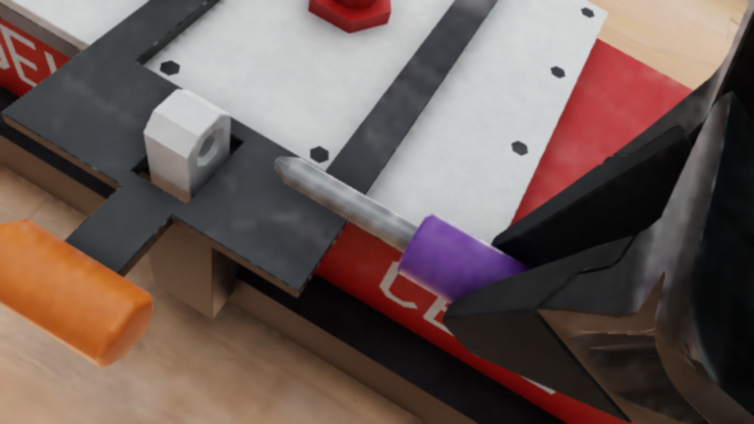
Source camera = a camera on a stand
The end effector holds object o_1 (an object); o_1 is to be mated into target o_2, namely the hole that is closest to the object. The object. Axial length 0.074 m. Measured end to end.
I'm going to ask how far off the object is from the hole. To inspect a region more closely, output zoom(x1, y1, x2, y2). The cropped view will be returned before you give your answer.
zoom(140, 20, 410, 290)
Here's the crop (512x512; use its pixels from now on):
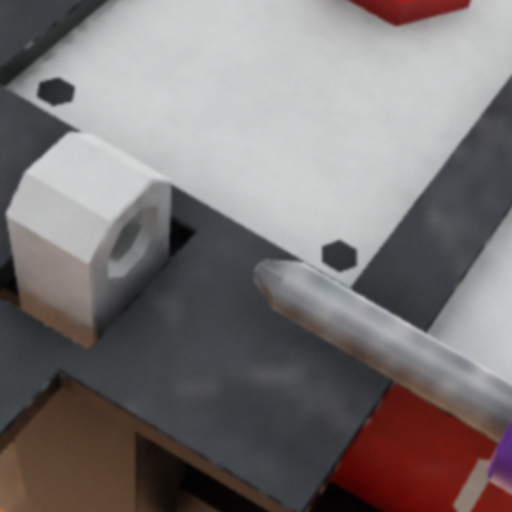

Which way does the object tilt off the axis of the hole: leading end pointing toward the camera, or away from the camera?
Away

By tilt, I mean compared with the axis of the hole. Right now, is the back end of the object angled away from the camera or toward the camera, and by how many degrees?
Toward the camera, 3 degrees

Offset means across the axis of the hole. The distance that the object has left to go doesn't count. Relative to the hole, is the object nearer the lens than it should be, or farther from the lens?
Nearer

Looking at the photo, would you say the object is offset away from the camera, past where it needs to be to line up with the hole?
No

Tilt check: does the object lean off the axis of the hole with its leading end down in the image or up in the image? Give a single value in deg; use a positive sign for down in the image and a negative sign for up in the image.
0

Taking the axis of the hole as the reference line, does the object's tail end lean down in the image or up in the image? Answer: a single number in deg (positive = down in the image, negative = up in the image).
0
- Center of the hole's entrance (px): [133, 241]
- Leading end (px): [258, 268]
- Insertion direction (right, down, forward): [-0.86, -0.51, 0.06]
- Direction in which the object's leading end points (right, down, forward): [-0.86, -0.50, 0.12]
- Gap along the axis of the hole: 17 mm
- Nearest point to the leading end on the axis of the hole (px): [249, 310]
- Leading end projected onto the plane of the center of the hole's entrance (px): [136, 196]
